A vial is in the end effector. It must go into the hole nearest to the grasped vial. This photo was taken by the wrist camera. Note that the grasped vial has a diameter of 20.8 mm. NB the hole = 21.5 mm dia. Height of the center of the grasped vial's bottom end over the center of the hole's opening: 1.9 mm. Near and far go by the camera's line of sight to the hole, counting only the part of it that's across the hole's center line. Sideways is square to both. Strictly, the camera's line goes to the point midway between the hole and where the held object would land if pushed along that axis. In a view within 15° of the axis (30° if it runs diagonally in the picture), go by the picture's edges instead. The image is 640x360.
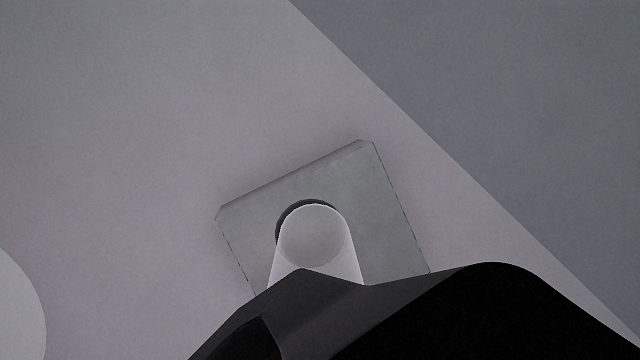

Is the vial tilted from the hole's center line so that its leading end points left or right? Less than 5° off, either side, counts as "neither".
Right
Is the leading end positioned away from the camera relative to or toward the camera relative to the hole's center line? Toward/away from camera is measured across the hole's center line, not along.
Away
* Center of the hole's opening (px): (310, 233)
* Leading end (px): (314, 236)
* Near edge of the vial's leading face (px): (301, 204)
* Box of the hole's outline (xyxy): [275, 199, 345, 267]
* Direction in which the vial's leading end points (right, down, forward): [-0.02, -0.21, 0.98]
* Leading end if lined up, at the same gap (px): (311, 235)
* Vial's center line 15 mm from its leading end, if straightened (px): (321, 250)
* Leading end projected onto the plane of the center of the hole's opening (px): (313, 234)
